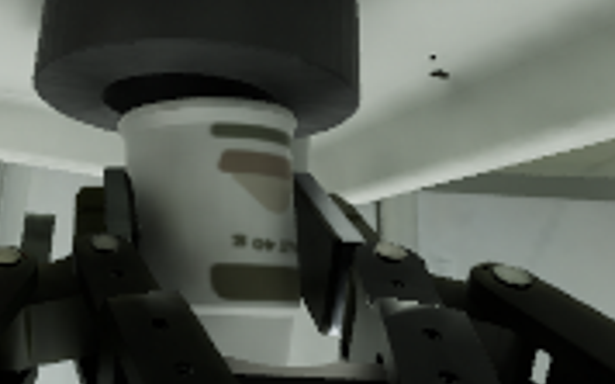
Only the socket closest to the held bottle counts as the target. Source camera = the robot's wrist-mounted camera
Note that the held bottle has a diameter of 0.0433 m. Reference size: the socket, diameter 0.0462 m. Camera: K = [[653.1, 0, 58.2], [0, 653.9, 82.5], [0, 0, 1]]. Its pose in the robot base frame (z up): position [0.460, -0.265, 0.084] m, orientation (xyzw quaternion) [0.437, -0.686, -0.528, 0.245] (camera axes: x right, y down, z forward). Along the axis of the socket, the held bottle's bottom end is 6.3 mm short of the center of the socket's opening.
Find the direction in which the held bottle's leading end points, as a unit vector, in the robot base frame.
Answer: [0.07, 0.07, -0.99]
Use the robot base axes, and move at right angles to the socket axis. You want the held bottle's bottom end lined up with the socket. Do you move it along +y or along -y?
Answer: +y
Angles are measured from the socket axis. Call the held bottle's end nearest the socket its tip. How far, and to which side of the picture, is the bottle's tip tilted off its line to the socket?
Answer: 5° to the left
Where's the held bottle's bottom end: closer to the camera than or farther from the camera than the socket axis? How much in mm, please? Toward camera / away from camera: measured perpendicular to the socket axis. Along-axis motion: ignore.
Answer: Hard to tell from this view: probably between 10 mm closer and 2 mm farther. A closer look or another angle would help.
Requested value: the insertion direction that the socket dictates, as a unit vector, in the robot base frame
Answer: [0.00, 0.00, -1.00]
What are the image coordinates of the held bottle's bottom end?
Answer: (204, 121)
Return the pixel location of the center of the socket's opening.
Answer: (187, 104)
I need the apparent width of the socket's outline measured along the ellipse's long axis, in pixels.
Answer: 178
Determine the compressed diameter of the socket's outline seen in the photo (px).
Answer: 55
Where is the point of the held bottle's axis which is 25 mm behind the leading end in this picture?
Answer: (208, 221)
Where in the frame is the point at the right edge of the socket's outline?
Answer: (278, 109)
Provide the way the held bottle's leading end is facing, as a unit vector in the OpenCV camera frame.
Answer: [0.03, -0.95, 0.30]
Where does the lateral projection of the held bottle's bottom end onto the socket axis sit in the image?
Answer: (186, 126)
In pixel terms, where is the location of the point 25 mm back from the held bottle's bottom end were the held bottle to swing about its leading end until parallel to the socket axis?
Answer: (199, 220)
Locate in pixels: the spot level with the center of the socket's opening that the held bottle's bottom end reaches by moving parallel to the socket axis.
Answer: (205, 97)
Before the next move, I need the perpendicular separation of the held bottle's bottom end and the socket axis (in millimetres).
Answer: 8
